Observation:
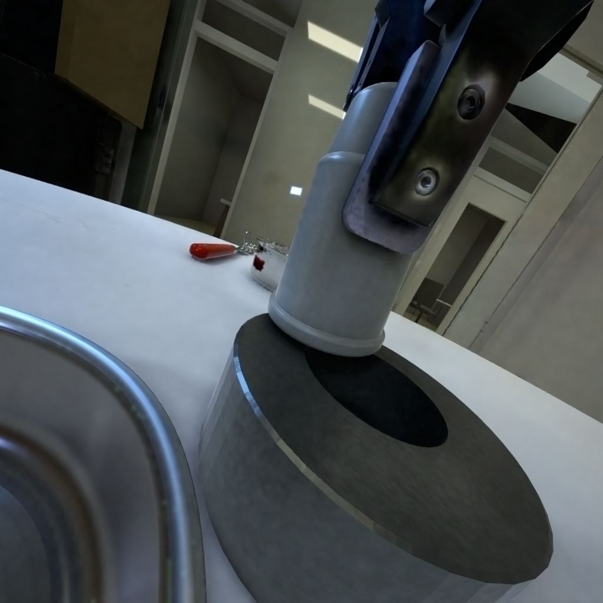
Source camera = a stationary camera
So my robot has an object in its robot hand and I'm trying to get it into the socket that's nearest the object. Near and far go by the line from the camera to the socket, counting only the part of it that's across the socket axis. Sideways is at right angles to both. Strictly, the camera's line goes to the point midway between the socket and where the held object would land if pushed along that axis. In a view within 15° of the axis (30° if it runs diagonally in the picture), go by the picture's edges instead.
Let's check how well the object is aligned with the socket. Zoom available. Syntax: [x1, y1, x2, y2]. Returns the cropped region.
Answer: [180, 150, 550, 520]
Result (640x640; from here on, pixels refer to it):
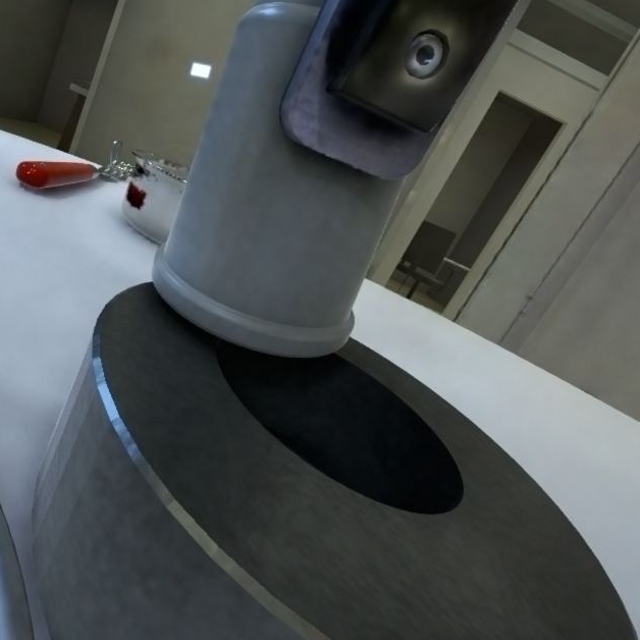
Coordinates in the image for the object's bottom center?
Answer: (248, 297)
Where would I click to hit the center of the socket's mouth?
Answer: (331, 396)
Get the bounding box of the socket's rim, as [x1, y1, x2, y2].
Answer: [216, 325, 463, 513]
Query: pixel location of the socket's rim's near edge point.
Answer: (322, 472)
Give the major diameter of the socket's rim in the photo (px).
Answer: 292 px
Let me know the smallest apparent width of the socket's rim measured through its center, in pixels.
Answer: 107 px
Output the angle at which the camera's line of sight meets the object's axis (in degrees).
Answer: 67°
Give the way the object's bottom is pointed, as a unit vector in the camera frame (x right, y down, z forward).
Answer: [-0.28, 0.89, 0.35]
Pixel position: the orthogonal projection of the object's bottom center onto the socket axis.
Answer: (344, 375)
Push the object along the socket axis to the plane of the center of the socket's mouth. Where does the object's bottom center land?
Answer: (239, 315)
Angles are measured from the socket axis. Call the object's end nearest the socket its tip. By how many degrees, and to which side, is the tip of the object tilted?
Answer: 5° to the right
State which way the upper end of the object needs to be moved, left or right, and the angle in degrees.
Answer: Right, 5 degrees
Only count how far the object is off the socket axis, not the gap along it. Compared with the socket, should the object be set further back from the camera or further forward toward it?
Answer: Further forward
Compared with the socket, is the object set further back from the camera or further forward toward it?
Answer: Further back
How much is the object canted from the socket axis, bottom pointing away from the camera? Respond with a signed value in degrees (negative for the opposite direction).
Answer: +7
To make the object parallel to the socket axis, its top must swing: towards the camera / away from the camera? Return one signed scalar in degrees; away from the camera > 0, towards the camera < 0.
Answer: +7
